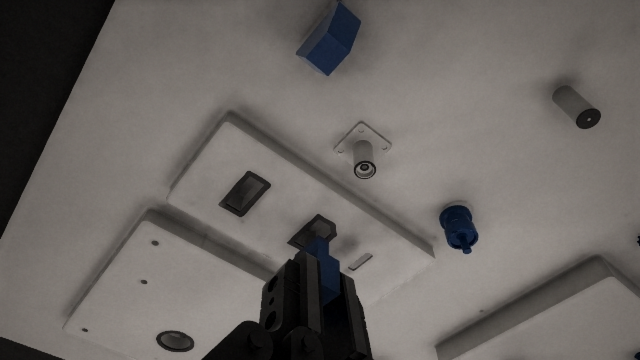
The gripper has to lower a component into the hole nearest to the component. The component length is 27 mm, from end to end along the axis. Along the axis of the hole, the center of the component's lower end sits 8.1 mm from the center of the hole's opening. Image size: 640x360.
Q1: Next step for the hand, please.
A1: It's lined up and straight, so guide it straight in.
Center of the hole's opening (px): (314, 236)
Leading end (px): (313, 249)
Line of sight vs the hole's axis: 44°
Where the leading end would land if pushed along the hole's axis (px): (313, 236)
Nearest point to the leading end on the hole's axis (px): (313, 249)
